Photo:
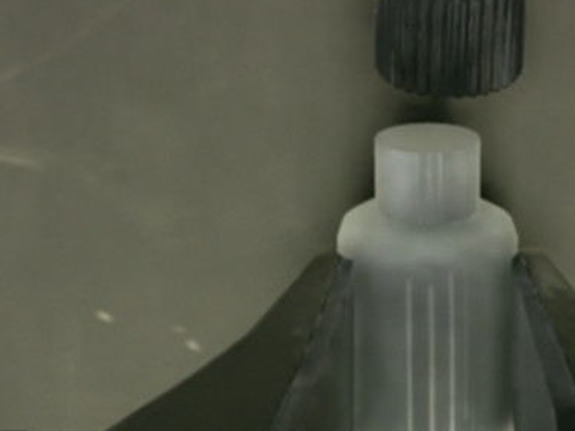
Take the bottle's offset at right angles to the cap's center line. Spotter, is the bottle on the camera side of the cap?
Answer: No

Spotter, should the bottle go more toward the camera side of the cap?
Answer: Yes

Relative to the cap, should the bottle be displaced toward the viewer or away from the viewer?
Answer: Toward the viewer

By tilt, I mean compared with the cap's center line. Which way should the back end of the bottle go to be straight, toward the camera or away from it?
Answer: Away from the camera, by 12°.

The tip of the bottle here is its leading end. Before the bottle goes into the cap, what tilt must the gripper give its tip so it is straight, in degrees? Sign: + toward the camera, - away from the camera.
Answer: +12°

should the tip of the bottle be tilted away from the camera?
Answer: no

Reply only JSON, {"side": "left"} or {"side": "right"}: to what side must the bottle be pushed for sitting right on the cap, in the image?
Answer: {"side": "right"}

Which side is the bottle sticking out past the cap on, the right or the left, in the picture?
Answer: left

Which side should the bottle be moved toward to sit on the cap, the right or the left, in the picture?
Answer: right
